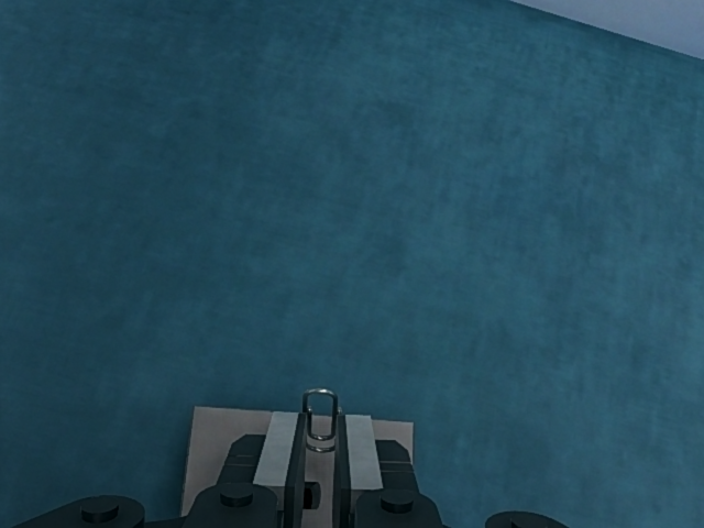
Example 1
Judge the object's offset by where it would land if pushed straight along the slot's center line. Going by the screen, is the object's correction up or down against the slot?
The correction is down on the screen.
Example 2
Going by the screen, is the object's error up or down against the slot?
The error is up on the screen.
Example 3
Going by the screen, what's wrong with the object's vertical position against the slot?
It's high
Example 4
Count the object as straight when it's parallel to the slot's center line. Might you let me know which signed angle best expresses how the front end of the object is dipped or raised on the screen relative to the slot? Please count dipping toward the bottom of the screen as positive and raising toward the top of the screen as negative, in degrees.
+17°
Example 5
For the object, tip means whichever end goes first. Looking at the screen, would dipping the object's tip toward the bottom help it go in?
No
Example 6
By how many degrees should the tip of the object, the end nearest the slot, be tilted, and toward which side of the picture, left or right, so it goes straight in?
6° to the left
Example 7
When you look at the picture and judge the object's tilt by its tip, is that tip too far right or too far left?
The tip is too far right.
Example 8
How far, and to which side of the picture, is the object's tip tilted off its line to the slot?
6° to the right
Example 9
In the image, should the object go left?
Yes
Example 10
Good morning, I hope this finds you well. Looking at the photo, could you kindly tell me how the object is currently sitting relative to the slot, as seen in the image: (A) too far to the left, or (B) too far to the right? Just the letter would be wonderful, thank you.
B
